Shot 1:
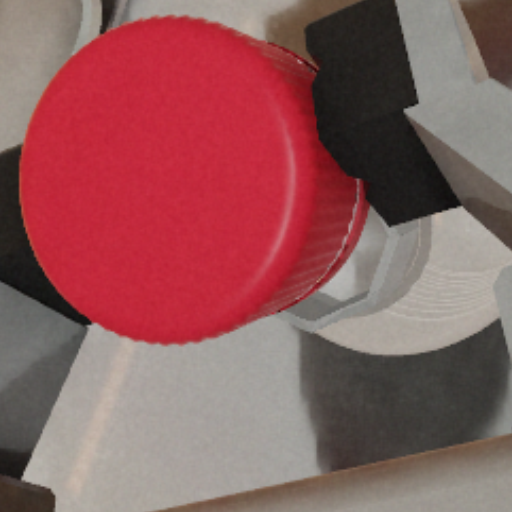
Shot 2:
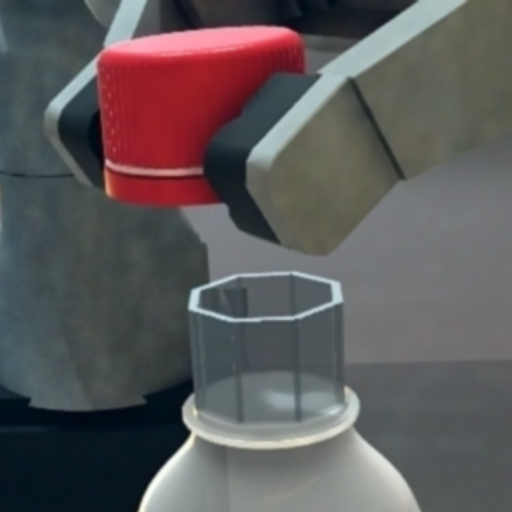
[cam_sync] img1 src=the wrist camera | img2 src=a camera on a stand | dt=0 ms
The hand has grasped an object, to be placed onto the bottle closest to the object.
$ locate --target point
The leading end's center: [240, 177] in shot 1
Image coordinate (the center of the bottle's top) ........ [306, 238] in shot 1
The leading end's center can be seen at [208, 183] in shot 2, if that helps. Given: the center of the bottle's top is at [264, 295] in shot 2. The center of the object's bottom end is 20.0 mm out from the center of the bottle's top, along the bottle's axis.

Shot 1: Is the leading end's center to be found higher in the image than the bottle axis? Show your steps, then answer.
Leading end at [240, 177], bottle at [306, 238]
Gap along the axis ≈ 20.0 mm
Pushed straight on, it lands at [294, 176]
Its miss has a component of 63.2 px up in the image
Scale that way ≈ 7.11 px/mm
Offset = 63.2 / 7.11 = 8.9 mm
Final answer: Yes
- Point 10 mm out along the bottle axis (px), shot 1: [283, 244]
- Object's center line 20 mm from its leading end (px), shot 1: [157, 178]
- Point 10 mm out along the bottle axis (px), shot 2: [261, 235]
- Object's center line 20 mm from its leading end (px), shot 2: [199, 49]
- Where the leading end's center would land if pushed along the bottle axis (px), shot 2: [216, 307]
